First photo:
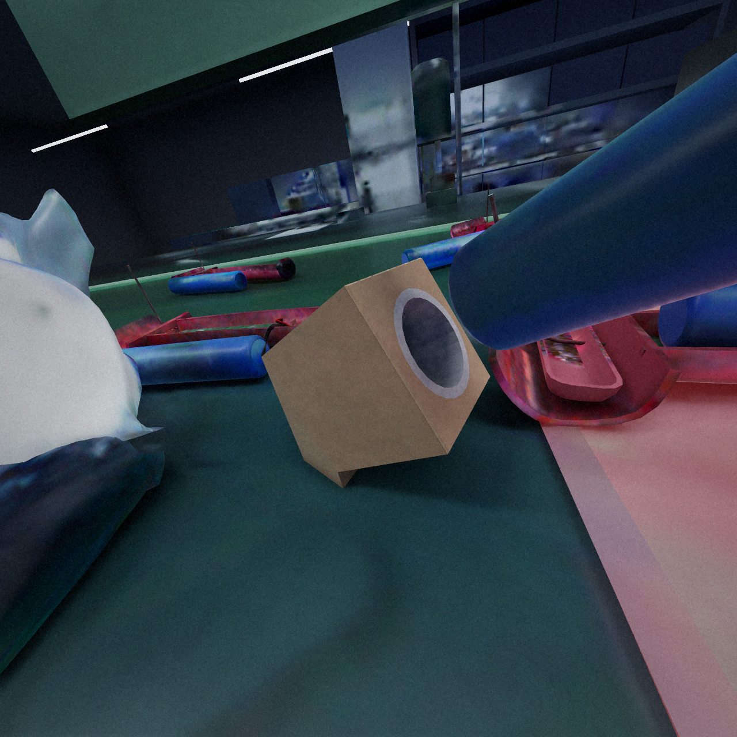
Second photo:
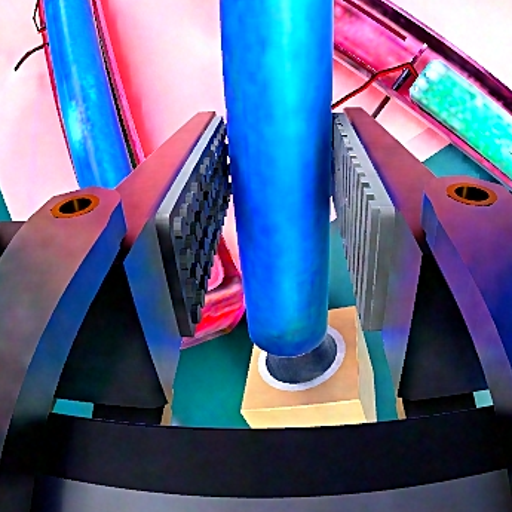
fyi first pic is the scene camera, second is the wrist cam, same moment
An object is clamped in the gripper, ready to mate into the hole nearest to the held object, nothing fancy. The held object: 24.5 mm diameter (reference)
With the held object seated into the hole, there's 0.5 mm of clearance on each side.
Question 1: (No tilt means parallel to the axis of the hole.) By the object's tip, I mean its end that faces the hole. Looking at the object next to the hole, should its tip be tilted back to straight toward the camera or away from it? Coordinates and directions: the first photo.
Its tip should be tilted back toward the camera.

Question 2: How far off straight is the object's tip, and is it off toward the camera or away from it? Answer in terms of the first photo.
14.0°, away from the camera

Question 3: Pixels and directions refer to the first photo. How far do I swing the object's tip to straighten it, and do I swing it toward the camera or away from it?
14.0°, toward the camera

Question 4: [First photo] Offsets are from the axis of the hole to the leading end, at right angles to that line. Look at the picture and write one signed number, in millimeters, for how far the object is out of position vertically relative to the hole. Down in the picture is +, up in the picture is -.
-3.8 mm

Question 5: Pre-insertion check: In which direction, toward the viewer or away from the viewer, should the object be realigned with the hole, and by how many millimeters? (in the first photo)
Away from the viewer, 1.0 mm

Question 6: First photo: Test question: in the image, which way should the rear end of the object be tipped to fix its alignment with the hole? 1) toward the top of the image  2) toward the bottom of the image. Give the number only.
1
